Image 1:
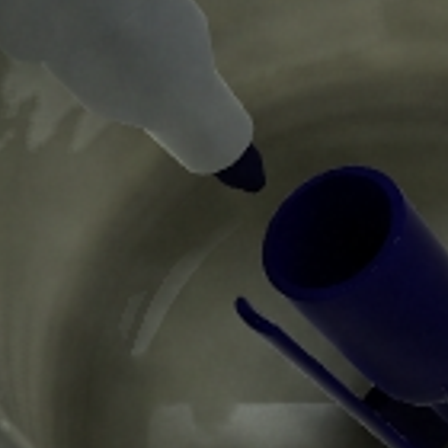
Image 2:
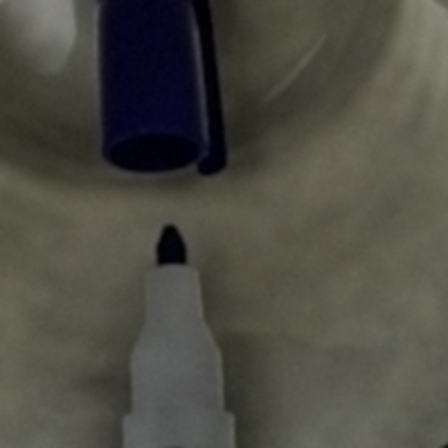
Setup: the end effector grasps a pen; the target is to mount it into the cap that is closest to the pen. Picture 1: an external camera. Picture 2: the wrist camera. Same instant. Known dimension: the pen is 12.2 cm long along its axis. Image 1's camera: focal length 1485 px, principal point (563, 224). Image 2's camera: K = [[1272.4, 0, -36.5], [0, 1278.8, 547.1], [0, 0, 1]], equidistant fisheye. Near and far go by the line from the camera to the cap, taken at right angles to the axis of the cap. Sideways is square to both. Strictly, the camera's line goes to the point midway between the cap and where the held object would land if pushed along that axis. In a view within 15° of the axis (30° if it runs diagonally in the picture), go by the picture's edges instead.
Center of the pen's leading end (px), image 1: (258, 187)
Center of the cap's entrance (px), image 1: (331, 230)
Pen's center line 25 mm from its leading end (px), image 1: (103, 14)
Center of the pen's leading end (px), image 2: (169, 224)
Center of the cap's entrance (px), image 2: (154, 152)
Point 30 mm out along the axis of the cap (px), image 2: (165, 352)
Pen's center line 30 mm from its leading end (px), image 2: (178, 429)
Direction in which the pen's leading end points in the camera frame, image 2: [0.00, -0.99, 0.13]
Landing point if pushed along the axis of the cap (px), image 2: (165, 157)
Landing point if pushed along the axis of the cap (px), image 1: (312, 245)
